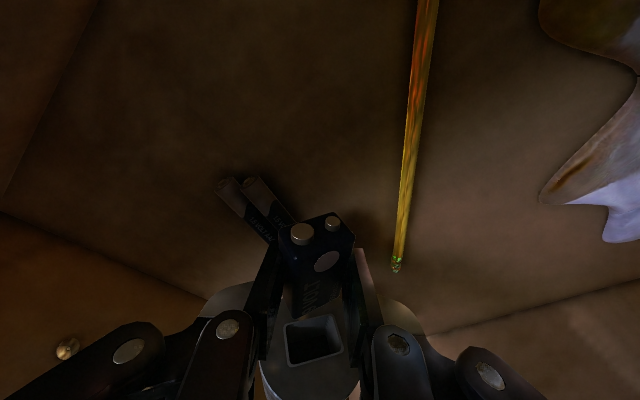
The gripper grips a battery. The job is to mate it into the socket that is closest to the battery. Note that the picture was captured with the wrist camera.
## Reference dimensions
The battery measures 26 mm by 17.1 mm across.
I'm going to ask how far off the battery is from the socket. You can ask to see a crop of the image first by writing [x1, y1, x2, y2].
[170, 150, 420, 400]
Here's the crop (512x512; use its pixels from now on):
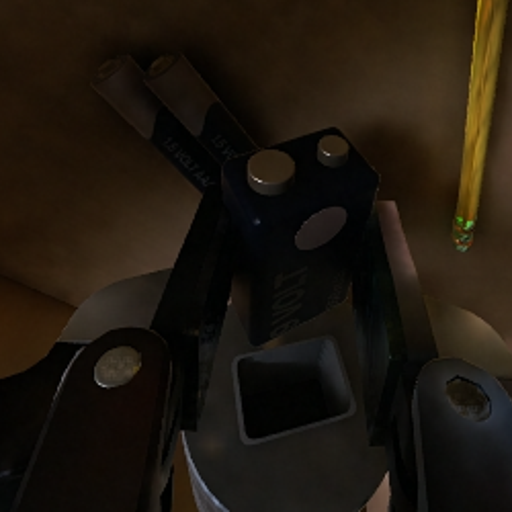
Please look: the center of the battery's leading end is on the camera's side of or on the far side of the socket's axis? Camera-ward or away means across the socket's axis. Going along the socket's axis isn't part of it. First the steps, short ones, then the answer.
Leading end at (286, 295), socket at (292, 384)
Gap along the axis ≈ 29.6 mm
Pushed straight in, it lands at (278, 349)
Its miss has a component of 31.7 px away from the camera
Scale that way ≈ 3.9 px/mm
Offset = 31.7 / 3.9 = 8.1 mm
=> far side
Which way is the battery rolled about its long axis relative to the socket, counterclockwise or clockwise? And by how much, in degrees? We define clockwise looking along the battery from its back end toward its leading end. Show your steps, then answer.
Across its leading end, its midline runs from (237, 319) to (331, 273)
Matched to the socket, that would run from (234, 306) to (336, 284)
So it's rolled about 14° counterclockwise
=> 14° counterclockwise
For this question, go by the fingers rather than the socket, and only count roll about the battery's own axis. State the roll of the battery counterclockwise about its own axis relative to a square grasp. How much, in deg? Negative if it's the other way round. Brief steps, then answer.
Across its leading end, its midline runs from (237, 319) to (331, 273)
Square in the fingers, that would run from (234, 290) to (339, 299)
So it's rolled about 31° counterclockwise
=> 31
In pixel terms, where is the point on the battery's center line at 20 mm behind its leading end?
(292, 247)
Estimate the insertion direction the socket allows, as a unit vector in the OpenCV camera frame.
[-0.11, 0.79, 0.60]
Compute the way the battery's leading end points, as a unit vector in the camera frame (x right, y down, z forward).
[-0.09, 0.79, 0.60]
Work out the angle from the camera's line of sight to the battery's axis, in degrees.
29
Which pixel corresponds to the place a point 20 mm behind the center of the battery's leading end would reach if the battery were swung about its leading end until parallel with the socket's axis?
(294, 247)
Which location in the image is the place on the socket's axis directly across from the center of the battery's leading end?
(304, 333)
